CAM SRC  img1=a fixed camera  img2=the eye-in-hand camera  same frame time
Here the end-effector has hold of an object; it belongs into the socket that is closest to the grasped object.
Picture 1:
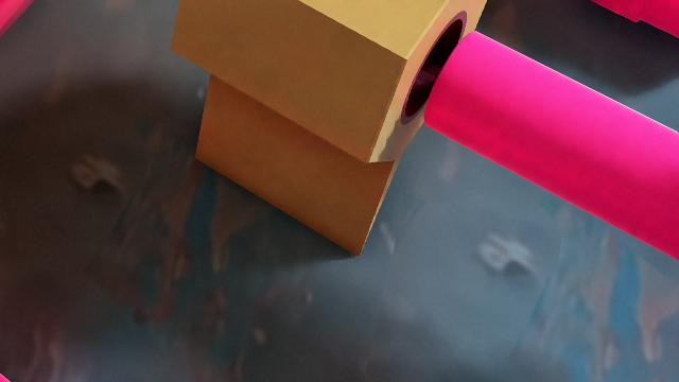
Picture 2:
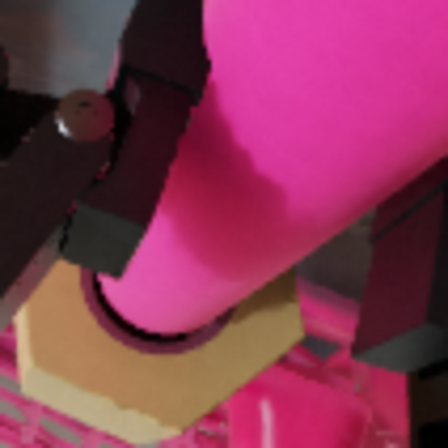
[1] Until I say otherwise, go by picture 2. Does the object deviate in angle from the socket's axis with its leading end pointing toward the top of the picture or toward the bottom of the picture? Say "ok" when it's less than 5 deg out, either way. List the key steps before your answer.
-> Leading end at (167, 264)
50 mm back along its center line: (227, 191)
If it were straight, that would be at (233, 179)
The difference has a component of 12.6 px toward the bottom of the picture
At about 7.19 px/mm, that's 12.6 / 7.19 = 1.8 mm
Its tail end leans asin(1.8 / 50) = 2° that way, so its leading end points toward the top of the picture
So: ok
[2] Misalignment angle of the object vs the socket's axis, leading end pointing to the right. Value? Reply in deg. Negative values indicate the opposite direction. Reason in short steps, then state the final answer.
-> Leading end at (167, 264)
50 mm back along its center line: (227, 191)
If it were straight, that would be at (233, 179)
The difference has a component of 7.0 px to the left
At about 7.29 px/mm, that's 7.0 / 7.29 = 1.0 mm
Its tail end leans asin(1.0 / 50) = 1° that way, so its leading end points to the right
So: 1
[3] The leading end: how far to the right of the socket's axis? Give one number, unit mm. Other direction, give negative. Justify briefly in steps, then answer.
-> Leading end at (167, 264), socket at (162, 273)
Gap along the axis ≈ 4.5 mm
Pushed straight in, it lands at (163, 270)
Its miss has a component of 0.9 px to the right
Scale that way ≈ 5.23 px/mm
Offset = 0.9 / 5.23 = 0.2 mm
So: 0.2
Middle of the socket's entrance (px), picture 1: (434, 68)
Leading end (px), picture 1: (450, 78)
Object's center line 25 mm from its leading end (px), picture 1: (541, 125)
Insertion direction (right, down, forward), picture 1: [-0.84, -0.50, 0.22]
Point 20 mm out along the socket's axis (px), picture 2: (182, 247)
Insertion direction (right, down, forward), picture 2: [-0.16, 0.43, 0.89]
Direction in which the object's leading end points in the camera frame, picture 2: [-0.14, 0.40, 0.91]
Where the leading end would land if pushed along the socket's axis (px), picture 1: (434, 69)
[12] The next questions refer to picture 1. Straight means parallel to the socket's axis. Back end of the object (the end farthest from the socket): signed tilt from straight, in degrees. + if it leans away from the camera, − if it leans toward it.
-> -2°
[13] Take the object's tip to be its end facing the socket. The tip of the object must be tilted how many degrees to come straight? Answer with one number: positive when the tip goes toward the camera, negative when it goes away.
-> +2°
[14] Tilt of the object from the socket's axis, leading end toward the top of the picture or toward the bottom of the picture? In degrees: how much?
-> 1 deg down
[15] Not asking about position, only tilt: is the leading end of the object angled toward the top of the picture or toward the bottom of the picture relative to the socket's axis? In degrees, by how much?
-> 1 deg down
